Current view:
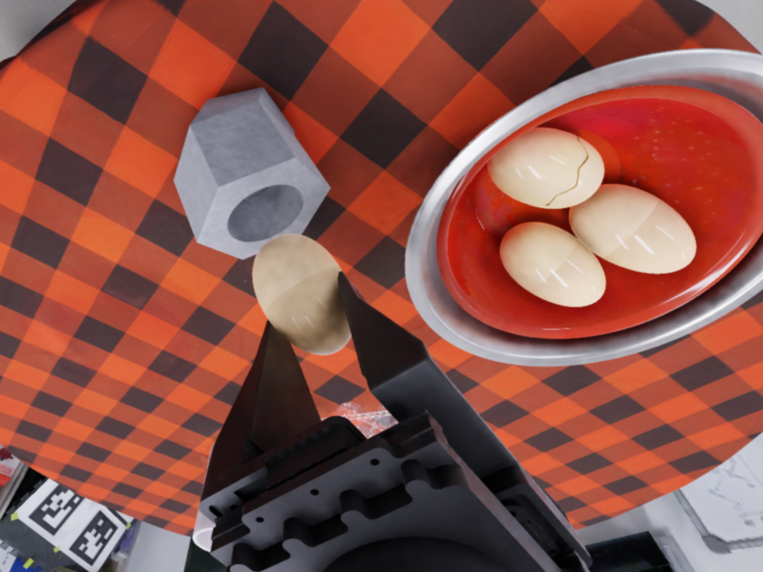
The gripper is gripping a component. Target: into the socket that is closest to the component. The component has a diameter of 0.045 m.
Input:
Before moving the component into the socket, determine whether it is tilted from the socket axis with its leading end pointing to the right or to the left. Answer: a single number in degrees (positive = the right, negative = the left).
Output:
-4.2
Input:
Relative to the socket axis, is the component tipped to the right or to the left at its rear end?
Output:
Right
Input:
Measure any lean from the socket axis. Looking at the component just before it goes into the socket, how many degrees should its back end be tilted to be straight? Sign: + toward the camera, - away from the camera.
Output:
+13.6°
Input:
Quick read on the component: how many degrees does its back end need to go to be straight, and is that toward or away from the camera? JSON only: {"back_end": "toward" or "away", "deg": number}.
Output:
{"back_end": "toward", "deg": 13.6}
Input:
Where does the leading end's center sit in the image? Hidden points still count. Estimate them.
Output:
(271, 240)
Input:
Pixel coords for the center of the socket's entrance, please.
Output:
(266, 215)
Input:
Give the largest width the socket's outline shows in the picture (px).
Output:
83
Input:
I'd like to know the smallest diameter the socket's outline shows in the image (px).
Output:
47
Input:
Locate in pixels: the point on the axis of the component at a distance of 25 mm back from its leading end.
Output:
(295, 279)
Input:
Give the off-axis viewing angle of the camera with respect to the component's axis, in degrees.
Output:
72.1
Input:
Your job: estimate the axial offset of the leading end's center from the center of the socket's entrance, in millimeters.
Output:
16.2
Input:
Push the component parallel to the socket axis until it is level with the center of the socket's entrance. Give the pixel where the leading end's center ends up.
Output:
(260, 218)
